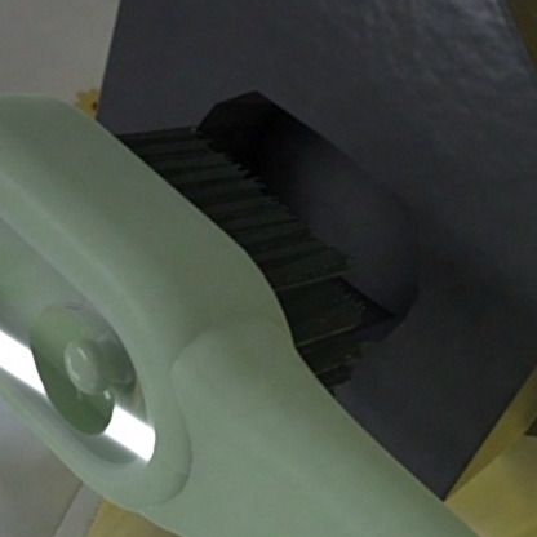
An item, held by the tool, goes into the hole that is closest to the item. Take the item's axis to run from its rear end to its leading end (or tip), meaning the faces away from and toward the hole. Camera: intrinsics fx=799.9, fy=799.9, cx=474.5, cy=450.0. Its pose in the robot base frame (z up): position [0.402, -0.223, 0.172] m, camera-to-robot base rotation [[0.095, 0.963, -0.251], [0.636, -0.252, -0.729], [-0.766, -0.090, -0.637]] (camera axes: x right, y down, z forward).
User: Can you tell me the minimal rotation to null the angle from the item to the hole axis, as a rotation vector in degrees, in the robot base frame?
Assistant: [-5, 2, 2]

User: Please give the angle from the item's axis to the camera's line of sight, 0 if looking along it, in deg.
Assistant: 49°

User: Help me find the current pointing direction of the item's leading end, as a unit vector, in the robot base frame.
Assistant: [-0.49, -0.12, -0.86]

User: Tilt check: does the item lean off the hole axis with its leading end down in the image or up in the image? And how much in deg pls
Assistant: 0°

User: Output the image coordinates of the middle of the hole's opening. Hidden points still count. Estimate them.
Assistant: [299, 219]

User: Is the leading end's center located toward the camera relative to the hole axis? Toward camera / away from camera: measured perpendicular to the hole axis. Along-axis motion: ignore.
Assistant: Yes

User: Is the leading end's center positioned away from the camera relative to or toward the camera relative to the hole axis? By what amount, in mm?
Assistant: Toward, 6 mm

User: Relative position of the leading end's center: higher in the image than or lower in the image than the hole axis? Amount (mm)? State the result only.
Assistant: Lower, 6 mm

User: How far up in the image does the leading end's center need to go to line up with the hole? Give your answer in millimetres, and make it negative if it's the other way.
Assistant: 6

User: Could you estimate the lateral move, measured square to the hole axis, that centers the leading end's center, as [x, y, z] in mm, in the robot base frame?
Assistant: [-5.8, -4.0, 4.6]

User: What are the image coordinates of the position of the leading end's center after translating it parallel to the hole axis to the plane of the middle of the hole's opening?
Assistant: [332, 242]

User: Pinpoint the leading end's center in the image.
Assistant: [251, 262]

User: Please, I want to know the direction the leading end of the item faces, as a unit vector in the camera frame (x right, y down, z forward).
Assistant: [0.54, -0.36, 0.76]

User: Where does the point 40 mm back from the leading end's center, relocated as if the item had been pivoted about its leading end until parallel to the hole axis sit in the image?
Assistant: [40, 314]
